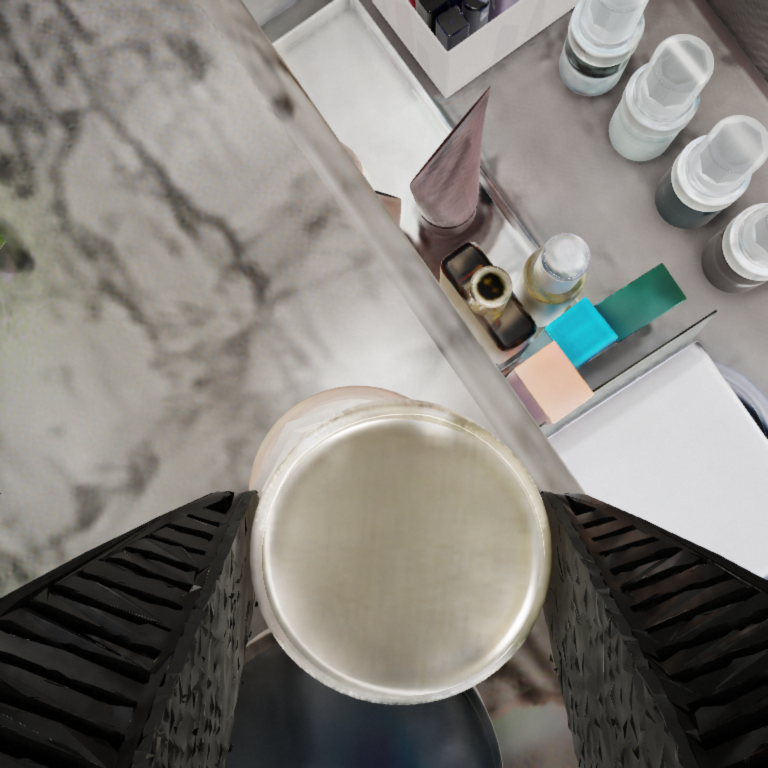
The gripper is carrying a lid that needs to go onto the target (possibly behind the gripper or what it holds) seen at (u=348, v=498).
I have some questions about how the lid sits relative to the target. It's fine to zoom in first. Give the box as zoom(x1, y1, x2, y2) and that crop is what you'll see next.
zoom(160, 308, 620, 768)
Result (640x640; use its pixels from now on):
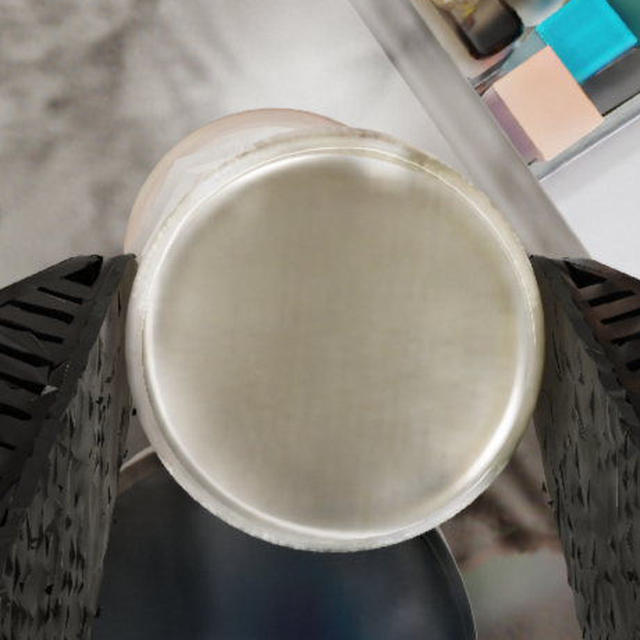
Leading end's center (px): (331, 313)
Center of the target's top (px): (262, 264)
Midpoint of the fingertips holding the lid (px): (330, 283)
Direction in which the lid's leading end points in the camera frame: [-0.01, -0.05, 1.00]

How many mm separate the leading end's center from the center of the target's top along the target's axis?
Hard to tell when looking along the axis: about 7 to 21 mm. A side view would help.
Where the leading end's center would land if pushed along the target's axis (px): (338, 299)

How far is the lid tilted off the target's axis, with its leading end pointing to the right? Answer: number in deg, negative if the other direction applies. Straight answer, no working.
-4

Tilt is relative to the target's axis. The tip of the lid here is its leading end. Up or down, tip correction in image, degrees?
Down 8°

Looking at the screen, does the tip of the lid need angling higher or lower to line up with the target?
Lower

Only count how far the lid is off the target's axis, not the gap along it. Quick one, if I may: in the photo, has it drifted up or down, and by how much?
Down, 4 mm

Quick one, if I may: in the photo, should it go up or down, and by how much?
Up, 4 mm
